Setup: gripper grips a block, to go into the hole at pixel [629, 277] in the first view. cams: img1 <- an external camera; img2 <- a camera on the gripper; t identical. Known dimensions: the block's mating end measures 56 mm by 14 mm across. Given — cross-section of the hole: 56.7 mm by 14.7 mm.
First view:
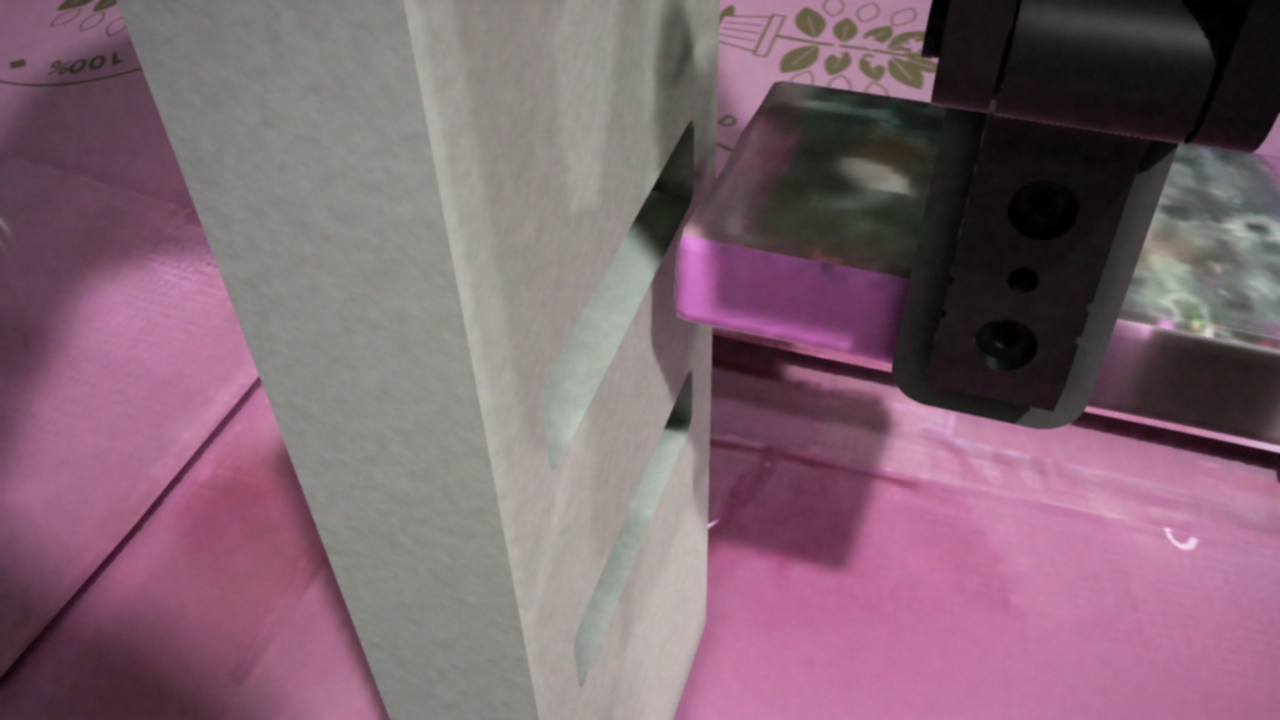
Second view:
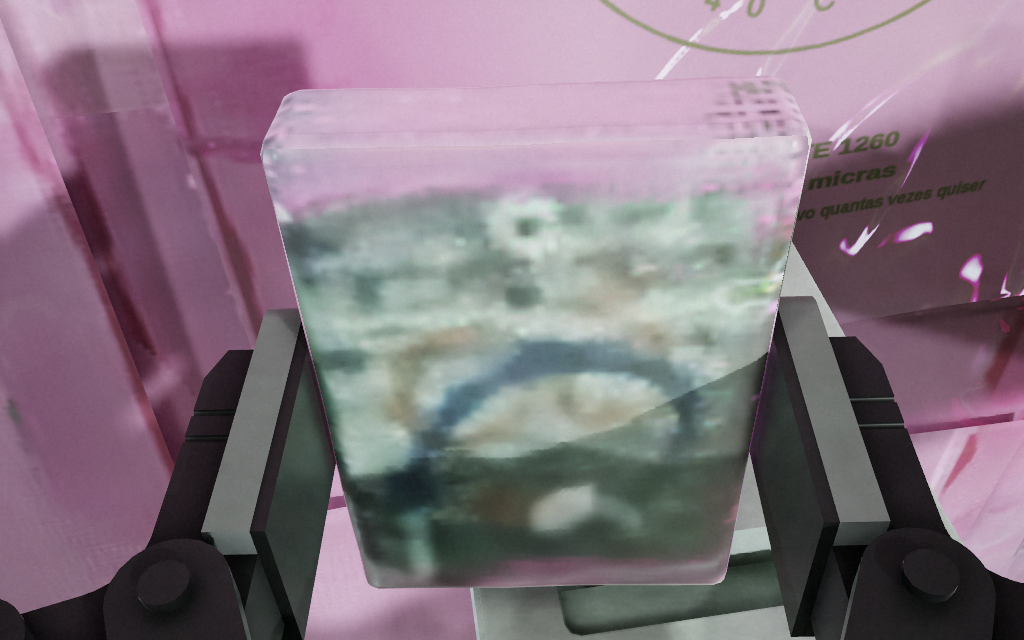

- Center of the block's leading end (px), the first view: (724, 185)
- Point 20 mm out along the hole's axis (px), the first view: (783, 308)
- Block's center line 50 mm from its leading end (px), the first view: (1077, 249)
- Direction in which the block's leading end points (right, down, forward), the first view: [-0.95, -0.21, 0.23]
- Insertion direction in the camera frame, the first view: [-0.95, -0.20, 0.25]
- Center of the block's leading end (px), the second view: (544, 555)
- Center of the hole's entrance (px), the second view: (730, 570)
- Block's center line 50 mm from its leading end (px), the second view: (539, 324)
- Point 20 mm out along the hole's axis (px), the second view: (748, 496)
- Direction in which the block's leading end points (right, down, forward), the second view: [0.04, 0.74, 0.67]
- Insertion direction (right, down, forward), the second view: [0.02, 0.73, 0.69]
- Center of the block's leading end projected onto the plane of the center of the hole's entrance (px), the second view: (544, 570)
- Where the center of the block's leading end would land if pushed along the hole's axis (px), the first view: (696, 180)
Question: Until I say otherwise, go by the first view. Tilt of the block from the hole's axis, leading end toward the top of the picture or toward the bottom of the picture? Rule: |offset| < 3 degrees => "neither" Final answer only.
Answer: neither
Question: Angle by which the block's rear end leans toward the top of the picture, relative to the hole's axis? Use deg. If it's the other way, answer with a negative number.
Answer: -1
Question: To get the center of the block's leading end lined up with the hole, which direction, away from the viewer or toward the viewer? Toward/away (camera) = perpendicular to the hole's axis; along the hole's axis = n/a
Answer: Toward
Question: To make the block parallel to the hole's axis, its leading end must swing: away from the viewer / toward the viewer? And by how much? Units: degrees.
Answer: Away, 1 degree
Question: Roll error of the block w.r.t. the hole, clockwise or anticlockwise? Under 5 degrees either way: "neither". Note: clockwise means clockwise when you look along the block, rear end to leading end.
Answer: Clockwise
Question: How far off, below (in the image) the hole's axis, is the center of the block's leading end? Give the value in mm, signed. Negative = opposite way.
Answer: -14.7
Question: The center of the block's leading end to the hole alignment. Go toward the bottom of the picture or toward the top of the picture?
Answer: Down
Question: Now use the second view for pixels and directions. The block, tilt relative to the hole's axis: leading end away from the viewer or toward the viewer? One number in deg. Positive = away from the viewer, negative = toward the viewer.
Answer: -1
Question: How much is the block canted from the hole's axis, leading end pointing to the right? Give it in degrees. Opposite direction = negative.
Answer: 1
